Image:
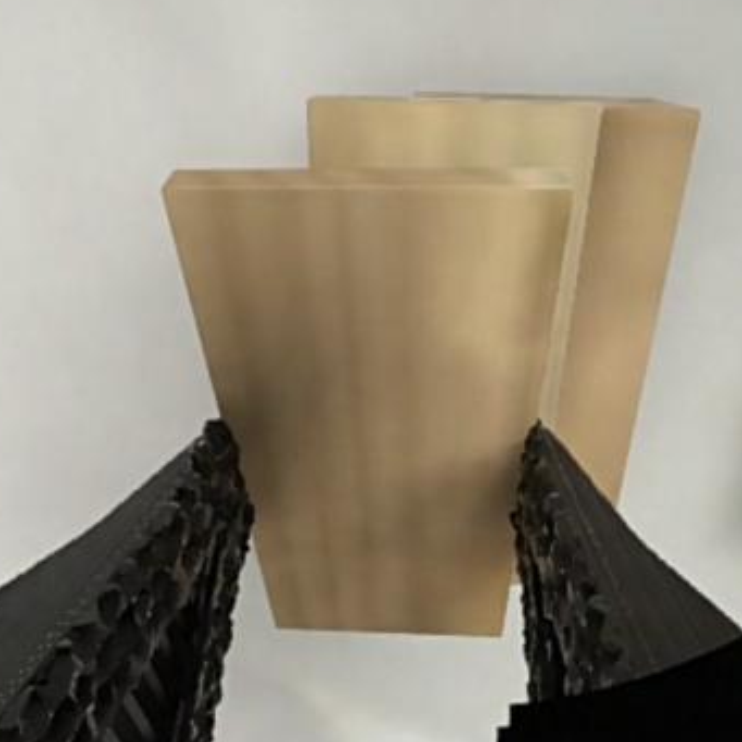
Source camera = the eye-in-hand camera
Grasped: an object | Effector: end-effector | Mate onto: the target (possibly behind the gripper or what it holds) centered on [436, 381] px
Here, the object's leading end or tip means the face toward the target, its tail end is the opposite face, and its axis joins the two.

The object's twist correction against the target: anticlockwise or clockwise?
The twist correction is clockwise.

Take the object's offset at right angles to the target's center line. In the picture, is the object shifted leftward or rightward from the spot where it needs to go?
It's shifted leftward.

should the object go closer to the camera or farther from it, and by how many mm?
closer to the camera, 4 mm

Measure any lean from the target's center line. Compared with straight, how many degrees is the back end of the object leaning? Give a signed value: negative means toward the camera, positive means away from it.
+15°

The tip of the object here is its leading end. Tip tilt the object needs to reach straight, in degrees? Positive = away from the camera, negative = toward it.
+15°
